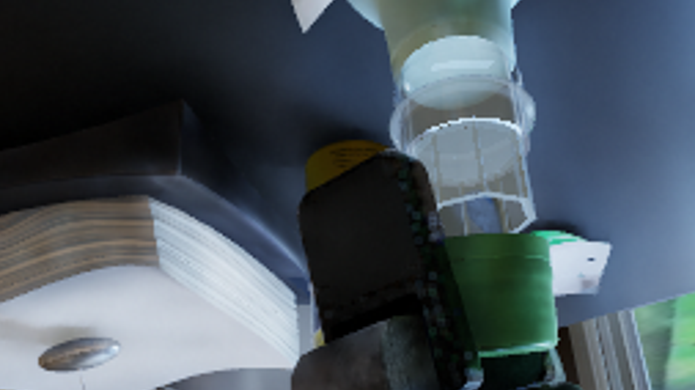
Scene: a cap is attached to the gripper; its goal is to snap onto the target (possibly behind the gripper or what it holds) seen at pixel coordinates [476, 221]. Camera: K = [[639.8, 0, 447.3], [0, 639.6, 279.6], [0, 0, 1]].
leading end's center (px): (470, 251)
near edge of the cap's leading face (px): (467, 234)
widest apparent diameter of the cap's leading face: 157 px
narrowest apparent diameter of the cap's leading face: 31 px
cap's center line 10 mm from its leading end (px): (476, 310)
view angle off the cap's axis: 79°
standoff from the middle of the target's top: 5.3 mm
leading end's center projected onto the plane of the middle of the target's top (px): (466, 222)
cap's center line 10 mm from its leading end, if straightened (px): (478, 307)

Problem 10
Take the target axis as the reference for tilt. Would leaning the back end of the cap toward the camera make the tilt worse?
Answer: No

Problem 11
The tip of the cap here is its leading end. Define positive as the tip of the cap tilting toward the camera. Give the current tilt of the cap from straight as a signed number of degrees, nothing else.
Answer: 12

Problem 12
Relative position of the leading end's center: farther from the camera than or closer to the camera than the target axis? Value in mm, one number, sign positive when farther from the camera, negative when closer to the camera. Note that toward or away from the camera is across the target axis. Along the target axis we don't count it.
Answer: -0.4

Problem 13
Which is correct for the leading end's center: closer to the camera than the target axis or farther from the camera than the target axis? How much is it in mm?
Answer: 0.4 mm closer

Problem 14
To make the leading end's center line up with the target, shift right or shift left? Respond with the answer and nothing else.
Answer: right

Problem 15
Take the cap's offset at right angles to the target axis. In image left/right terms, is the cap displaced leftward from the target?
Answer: Yes

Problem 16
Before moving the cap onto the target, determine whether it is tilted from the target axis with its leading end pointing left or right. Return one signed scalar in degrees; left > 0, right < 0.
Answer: -2

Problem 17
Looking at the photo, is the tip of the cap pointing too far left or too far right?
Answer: It's pointing too far right.
